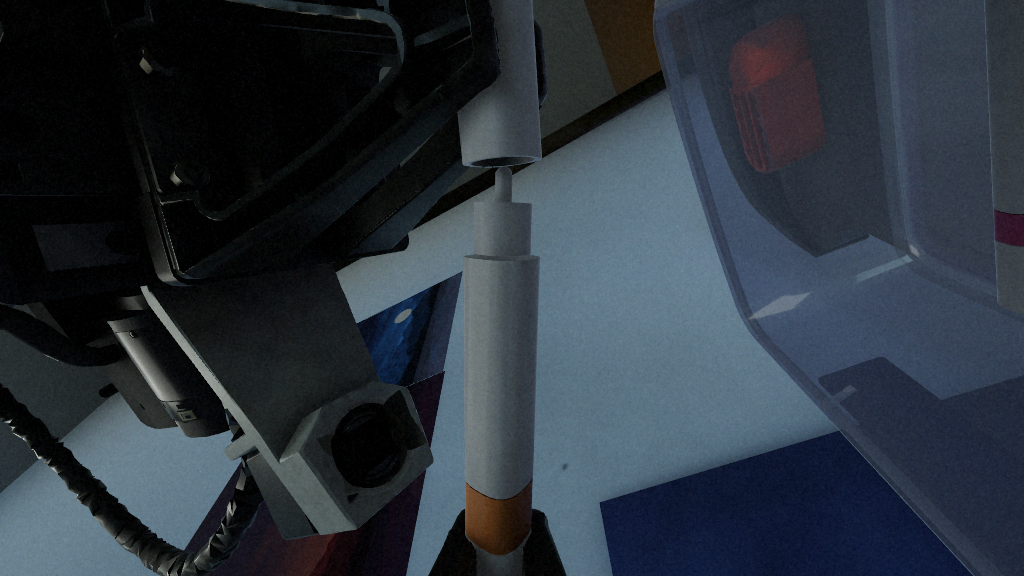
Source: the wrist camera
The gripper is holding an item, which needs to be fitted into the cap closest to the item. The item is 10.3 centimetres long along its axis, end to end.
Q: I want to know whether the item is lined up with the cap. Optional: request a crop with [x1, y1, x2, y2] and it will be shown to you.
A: [410, 80, 690, 360]
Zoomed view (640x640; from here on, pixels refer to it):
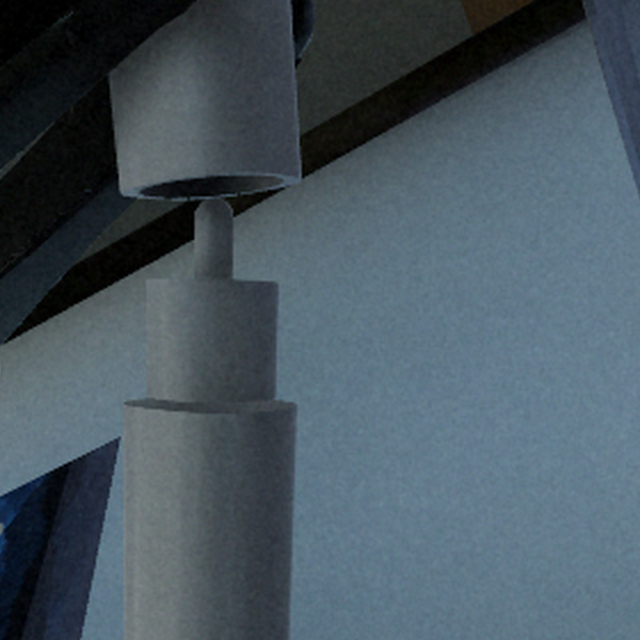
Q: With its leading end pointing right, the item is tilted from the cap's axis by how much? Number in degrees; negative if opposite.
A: +5.7
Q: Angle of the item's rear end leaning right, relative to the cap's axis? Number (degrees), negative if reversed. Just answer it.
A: -5.7
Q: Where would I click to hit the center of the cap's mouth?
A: (211, 187)
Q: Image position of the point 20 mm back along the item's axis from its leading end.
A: (210, 457)
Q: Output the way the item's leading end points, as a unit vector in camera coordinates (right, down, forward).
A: [0.02, -0.98, -0.19]
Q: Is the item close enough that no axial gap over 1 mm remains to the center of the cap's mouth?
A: Yes
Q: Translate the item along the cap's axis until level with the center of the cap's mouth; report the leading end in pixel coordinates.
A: (213, 186)
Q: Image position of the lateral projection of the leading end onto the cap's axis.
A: (212, 198)
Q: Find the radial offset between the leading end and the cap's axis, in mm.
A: 0.4
